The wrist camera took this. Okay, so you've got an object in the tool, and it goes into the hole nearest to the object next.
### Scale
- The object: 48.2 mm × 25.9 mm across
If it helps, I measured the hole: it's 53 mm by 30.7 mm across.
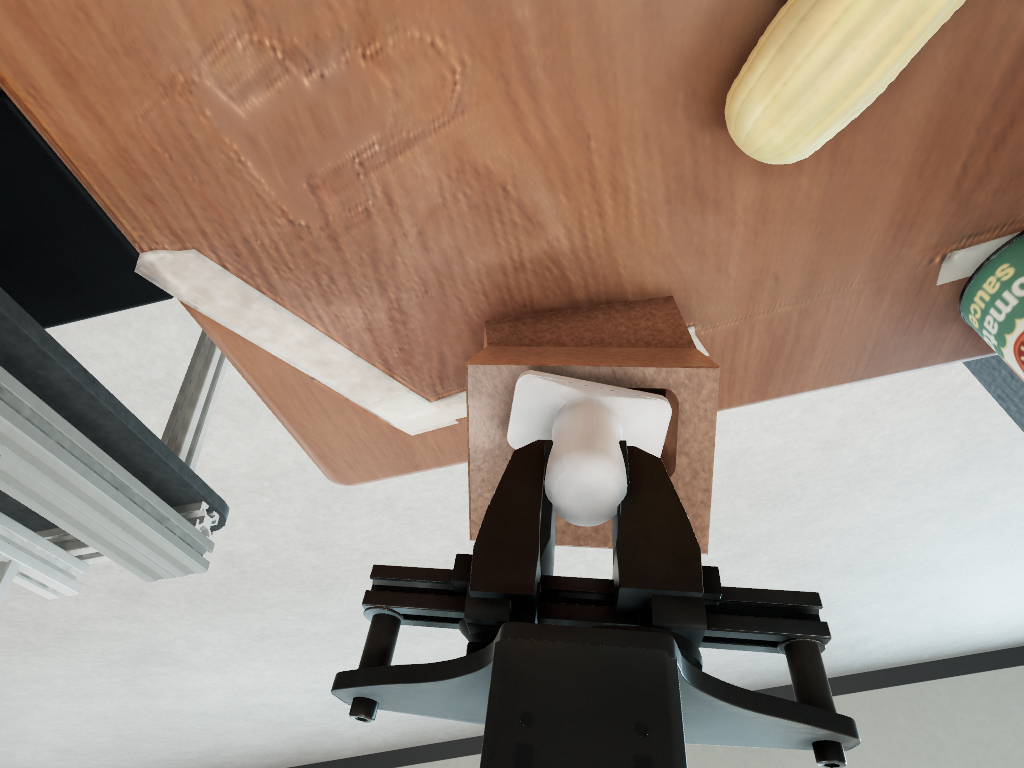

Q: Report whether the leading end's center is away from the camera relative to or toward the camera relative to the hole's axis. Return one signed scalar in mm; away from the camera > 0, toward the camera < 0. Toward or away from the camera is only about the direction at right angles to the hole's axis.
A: -5.2
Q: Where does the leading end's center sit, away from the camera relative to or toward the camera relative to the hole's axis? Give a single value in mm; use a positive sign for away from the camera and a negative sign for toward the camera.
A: -5.2
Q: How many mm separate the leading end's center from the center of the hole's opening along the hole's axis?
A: 2.3 mm
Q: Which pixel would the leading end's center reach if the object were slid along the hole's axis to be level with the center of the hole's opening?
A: [587, 418]
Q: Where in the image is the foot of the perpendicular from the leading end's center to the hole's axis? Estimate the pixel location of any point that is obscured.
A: [593, 435]
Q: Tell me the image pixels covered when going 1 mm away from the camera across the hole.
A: 3.0
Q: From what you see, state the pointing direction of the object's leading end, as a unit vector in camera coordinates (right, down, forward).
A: [0.13, -0.28, 0.95]
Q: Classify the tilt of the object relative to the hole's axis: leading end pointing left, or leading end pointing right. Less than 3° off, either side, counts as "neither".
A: neither
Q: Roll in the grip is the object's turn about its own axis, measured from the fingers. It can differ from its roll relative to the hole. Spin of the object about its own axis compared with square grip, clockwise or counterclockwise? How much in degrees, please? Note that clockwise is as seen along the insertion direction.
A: clockwise, 10°
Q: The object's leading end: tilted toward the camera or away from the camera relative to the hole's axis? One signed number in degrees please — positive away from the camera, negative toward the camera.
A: -5
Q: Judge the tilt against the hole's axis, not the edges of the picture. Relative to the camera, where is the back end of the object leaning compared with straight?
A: Away from the camera
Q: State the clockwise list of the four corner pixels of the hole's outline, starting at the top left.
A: [511, 385], [679, 388], [674, 481], [512, 475]
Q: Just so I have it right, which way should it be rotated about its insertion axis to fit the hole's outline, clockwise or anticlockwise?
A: Anticlockwise
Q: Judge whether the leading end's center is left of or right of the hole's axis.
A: left
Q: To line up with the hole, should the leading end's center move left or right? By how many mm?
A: right, 1.8 mm
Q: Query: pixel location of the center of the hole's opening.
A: [593, 433]
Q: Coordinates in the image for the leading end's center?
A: [587, 419]
